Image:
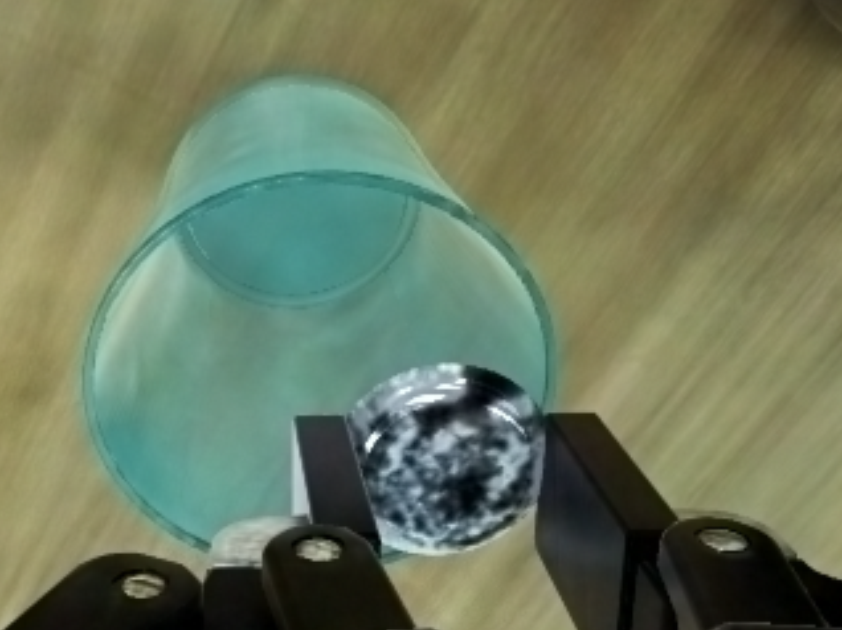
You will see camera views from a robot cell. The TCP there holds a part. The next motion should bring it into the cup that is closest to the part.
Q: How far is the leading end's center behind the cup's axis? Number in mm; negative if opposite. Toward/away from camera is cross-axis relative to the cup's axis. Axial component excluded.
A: -5

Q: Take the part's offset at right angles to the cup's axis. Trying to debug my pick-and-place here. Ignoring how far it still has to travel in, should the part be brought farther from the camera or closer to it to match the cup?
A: Farther

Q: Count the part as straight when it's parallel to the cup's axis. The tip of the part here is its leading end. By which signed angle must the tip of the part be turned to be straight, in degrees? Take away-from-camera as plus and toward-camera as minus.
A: -4°

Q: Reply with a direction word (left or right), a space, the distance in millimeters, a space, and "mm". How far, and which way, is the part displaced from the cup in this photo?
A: right 16 mm

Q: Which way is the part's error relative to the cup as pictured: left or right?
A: Right

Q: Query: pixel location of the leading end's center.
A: (441, 462)

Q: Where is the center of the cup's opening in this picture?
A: (319, 393)

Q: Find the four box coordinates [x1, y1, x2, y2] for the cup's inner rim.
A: [93, 185, 546, 566]

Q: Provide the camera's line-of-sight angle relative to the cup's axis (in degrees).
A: 33

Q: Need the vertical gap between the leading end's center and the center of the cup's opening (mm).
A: 30

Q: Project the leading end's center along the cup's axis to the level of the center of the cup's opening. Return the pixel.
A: (412, 352)

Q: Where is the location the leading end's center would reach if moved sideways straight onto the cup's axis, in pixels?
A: (333, 507)
